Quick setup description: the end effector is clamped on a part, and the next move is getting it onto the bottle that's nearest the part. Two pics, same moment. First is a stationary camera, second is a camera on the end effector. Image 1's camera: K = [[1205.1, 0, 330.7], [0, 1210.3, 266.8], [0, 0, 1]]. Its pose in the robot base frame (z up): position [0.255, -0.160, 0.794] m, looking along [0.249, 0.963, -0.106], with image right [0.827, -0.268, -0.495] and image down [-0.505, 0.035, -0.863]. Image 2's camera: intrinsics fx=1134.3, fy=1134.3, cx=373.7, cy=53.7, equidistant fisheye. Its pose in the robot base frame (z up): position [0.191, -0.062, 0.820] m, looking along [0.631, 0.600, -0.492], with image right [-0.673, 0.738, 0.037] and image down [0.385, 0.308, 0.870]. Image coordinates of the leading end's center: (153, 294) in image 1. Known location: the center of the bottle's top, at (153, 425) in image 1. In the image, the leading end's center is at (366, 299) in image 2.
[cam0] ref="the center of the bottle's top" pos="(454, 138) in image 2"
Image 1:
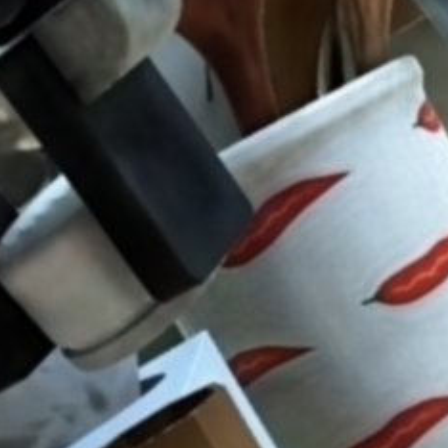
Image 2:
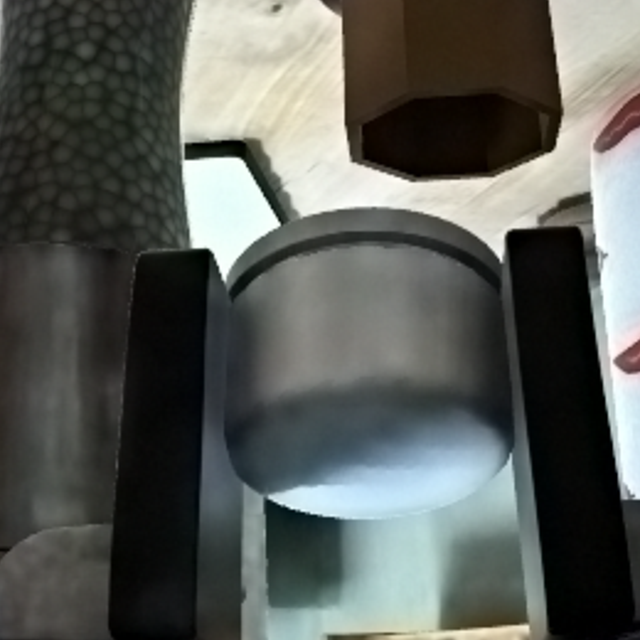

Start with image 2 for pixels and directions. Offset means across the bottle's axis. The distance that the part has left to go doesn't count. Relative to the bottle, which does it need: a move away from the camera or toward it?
toward

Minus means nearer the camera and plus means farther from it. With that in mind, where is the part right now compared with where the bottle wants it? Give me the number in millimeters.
+2.8 mm

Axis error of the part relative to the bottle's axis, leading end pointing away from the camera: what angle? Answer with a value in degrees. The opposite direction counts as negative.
20

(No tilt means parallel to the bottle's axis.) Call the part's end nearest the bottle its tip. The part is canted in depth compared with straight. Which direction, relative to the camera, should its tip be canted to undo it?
Toward the camera

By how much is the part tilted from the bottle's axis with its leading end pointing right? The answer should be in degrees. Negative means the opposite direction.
-1
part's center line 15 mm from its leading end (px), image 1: (82, 220)
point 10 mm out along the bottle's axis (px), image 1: (118, 367)
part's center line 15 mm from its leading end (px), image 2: (369, 422)
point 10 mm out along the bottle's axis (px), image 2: (460, 224)
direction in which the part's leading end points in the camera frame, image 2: [-0.03, -0.65, 0.76]
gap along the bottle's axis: 16.8 mm
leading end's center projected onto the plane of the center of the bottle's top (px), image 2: (361, 154)
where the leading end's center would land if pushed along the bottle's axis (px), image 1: (212, 394)
